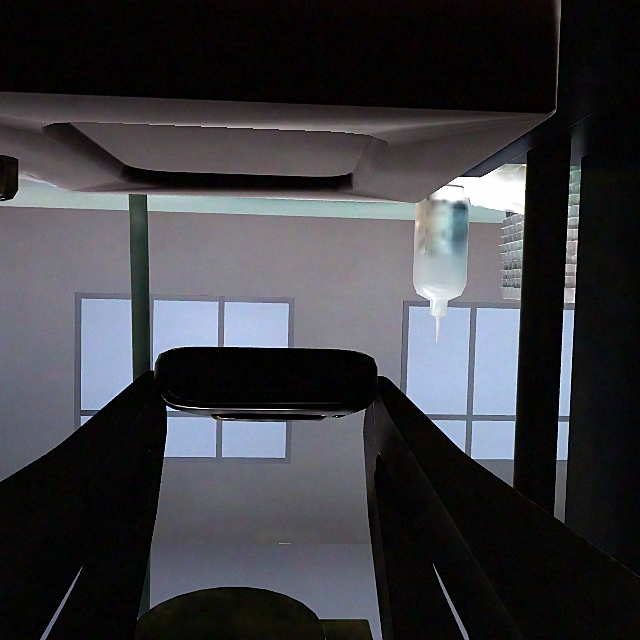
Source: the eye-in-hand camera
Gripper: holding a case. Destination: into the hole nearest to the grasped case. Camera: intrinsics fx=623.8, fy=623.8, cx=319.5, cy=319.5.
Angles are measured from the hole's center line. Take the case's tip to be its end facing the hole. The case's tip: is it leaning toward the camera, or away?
away
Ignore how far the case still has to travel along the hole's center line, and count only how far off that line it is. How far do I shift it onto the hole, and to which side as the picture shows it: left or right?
8 mm to the left
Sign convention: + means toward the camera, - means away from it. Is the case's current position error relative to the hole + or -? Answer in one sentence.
The error is -.
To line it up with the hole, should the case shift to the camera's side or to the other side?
the camera's side
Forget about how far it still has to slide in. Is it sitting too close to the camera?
No
